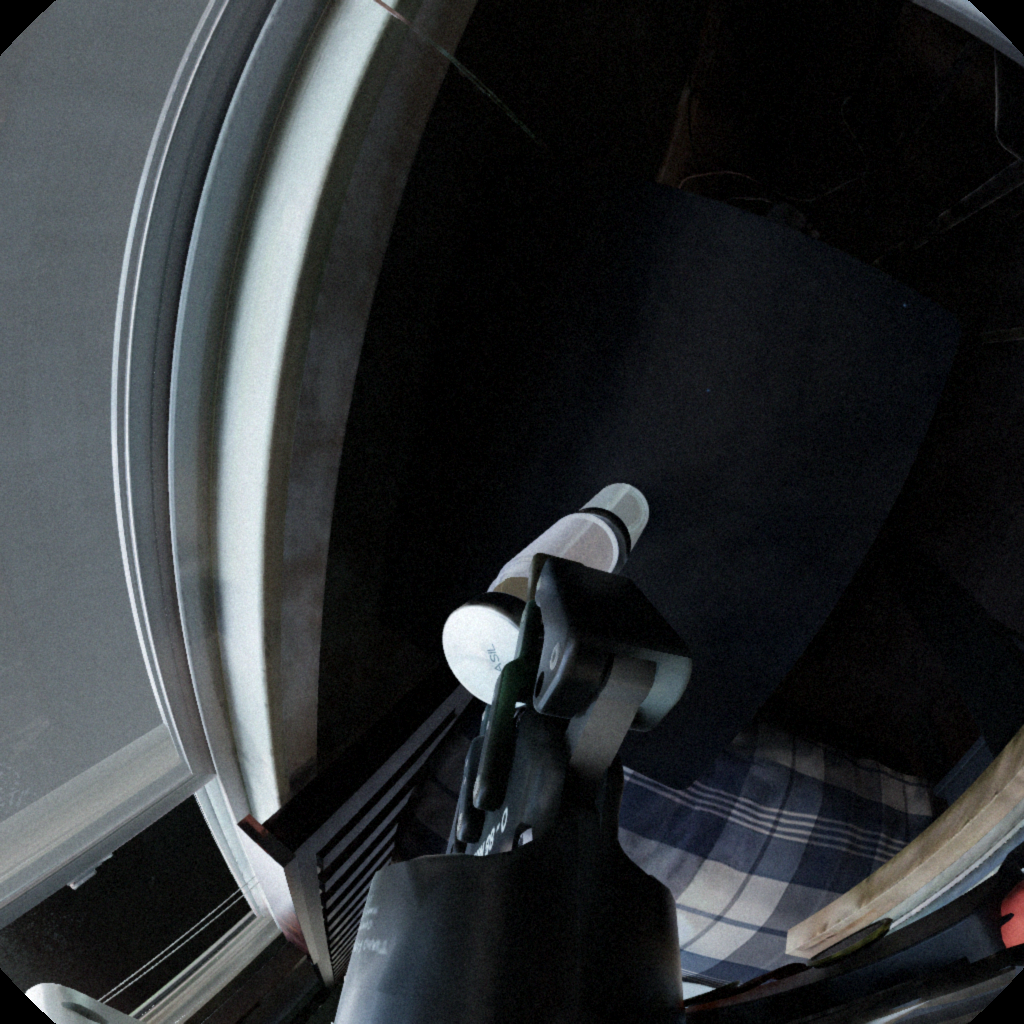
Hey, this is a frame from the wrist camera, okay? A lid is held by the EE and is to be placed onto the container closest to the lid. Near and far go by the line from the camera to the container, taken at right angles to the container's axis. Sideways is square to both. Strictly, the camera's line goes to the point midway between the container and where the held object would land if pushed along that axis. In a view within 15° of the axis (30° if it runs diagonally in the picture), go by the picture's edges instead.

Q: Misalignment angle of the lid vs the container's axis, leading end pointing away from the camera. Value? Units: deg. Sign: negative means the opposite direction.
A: -4.0

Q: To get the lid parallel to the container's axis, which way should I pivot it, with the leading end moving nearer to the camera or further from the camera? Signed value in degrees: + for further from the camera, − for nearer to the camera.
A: 4.0

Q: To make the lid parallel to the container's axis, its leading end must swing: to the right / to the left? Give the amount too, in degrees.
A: 5.0 degrees left

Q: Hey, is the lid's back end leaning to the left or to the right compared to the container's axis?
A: left

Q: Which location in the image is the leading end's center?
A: (508, 643)

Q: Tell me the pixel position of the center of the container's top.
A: (525, 613)

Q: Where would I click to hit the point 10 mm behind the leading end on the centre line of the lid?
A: (494, 656)

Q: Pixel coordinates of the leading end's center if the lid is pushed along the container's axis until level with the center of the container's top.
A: (532, 615)
